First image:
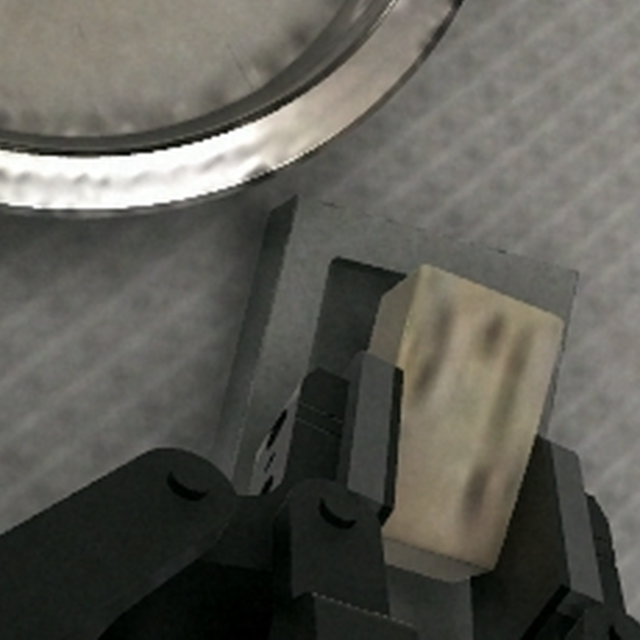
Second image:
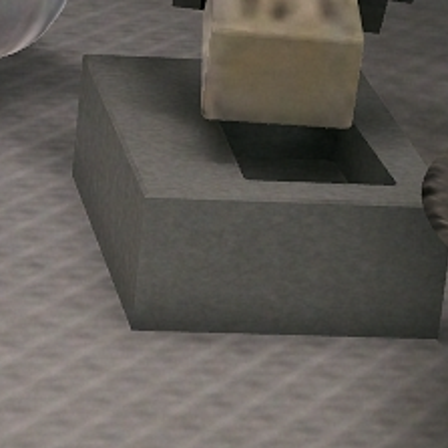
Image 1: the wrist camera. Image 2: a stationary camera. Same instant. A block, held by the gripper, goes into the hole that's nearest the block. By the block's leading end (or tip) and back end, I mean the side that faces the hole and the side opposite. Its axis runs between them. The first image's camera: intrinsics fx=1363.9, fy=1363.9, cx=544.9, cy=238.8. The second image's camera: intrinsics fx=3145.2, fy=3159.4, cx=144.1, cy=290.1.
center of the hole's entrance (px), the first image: (378, 397)
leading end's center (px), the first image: (421, 437)
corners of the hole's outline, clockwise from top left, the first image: (332, 255), (477, 292), (424, 539), (272, 510)
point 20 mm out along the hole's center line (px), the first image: (413, 398)
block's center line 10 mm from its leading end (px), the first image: (445, 425)
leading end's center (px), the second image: (270, 61)
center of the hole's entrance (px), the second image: (297, 140)
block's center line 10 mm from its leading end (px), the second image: (277, 11)
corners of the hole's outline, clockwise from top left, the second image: (202, 98), (345, 104), (398, 185), (245, 180)
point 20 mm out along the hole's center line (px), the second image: (309, 31)
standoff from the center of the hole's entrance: 12.5 mm
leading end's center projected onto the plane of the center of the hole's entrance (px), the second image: (263, 129)
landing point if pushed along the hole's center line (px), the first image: (399, 435)

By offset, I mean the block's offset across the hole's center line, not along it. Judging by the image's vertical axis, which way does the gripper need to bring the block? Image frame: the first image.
Up

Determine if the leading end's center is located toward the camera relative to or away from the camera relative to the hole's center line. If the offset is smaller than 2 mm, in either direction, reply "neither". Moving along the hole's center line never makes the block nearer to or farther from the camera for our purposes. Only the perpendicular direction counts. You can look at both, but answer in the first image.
away

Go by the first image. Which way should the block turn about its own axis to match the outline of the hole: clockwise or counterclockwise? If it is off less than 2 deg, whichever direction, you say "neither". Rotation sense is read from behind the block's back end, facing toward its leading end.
counterclockwise

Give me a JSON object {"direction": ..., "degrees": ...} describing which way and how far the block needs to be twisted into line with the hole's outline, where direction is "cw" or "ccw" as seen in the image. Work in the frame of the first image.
{"direction": "ccw", "degrees": 7}

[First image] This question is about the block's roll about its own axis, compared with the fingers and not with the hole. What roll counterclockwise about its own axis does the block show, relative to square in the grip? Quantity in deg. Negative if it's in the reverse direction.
6

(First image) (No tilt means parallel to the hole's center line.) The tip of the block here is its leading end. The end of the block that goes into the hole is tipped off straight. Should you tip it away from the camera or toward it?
away

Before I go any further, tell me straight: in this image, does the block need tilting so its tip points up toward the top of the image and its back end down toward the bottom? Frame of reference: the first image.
Yes

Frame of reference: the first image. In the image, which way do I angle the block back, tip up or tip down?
Tip up

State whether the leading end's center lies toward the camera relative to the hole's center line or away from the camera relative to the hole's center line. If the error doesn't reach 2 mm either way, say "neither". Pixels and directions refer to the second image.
away

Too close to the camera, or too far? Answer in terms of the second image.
Too far.

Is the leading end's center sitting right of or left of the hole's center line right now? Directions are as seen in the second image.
left

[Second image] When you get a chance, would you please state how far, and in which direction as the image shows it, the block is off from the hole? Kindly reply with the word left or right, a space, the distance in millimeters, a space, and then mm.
left 6.1 mm
